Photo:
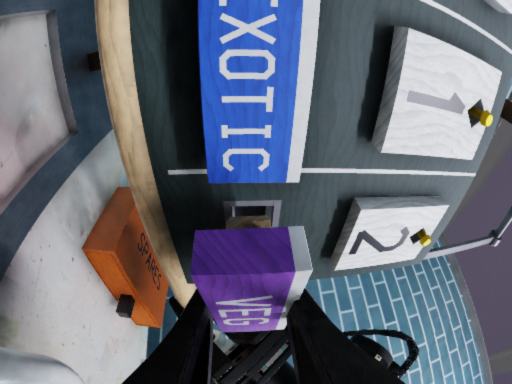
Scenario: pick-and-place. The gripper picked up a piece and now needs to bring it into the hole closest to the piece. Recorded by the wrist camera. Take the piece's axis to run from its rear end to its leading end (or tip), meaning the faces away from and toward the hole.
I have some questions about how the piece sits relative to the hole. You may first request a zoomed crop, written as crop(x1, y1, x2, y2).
crop(140, 120, 380, 360)
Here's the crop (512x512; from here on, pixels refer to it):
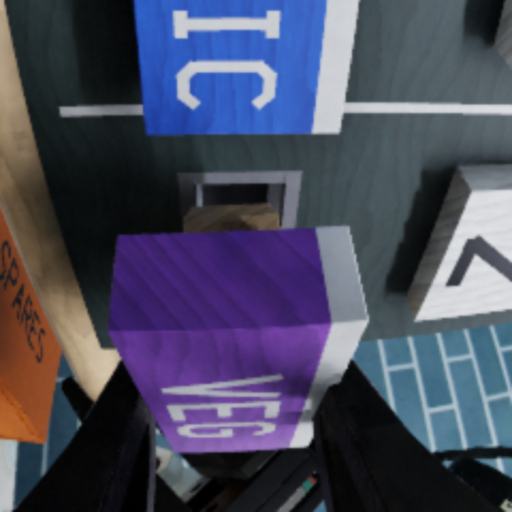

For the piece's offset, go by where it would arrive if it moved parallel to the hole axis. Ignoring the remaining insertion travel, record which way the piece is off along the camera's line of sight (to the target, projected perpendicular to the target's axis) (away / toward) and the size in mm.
Toward, 11 mm

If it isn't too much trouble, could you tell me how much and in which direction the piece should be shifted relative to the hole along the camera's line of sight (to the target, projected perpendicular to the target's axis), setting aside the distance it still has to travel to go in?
11 mm away from the camera

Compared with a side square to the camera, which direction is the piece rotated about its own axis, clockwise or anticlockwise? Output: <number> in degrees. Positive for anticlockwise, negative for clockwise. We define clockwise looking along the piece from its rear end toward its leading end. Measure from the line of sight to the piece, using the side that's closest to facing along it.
-1

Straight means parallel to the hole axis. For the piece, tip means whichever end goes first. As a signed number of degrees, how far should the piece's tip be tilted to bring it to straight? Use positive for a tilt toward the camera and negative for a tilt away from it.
-7°

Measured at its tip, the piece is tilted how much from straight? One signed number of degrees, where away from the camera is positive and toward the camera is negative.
-7°

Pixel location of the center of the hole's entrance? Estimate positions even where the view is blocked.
(238, 246)

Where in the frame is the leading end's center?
(232, 256)

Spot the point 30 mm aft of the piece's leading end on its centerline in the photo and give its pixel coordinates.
(238, 383)

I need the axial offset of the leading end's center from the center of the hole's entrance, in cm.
1.3 cm

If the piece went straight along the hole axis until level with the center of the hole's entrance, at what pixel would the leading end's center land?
(230, 217)
